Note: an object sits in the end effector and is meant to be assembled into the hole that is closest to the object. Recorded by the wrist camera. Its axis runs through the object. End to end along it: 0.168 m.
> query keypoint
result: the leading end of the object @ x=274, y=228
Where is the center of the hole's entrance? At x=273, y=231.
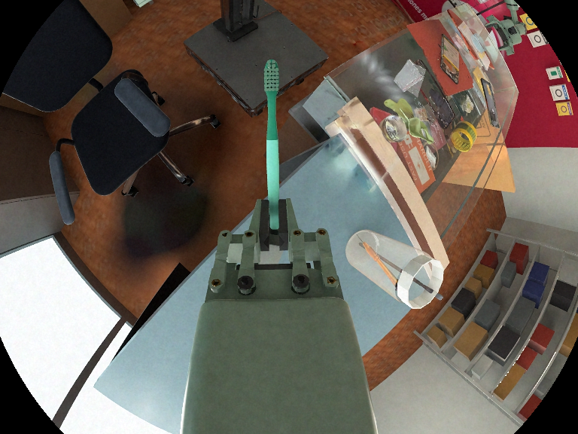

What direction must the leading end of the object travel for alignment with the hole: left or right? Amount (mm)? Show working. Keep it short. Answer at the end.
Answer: Leading end at x=274, y=228, hole at x=273, y=231
Gap along the axis ≈ 1.0 mm
Pushed straight in, it lands at x=274, y=229
Its miss has a component of 0.7 px right
Scale that way ≈ 0.92 px/mm
Offset = 0.7 / 0.92 = 0.8 mm
Answer: 0.8 mm left

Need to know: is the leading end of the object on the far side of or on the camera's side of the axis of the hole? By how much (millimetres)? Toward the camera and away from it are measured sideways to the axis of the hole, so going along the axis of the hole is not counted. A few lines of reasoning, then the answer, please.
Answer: Leading end at x=274, y=228, hole at x=273, y=231
Gap along the axis ≈ 1.0 mm
Pushed straight in, it lands at x=274, y=229
Its miss has a component of 2.4 px away from the camera
Scale that way ≈ 0.55 px/mm
Offset = 2.4 / 0.55 = 4.4 mm
Answer: 4.4 mm to the far side

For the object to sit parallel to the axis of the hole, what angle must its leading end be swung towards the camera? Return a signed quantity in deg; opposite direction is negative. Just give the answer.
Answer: 5

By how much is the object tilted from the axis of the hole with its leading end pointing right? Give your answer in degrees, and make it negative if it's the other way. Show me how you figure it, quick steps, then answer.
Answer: Leading end at x=274, y=228
50 mm back along its center line: x=273, y=188
If it were straight, that would be at x=289, y=189
The difference has a component of 15.0 px left
At about 1.03 px/mm, that's 15.0 / 1.03 = 14.6 mm
Its rear end leans asin(14.6 / 50) = 17° that way, so its leading end points right
Answer: 17

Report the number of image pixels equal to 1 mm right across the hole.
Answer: 0.9

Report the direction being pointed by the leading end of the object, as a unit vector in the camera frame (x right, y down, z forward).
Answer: [-0.01, 0.81, 0.59]
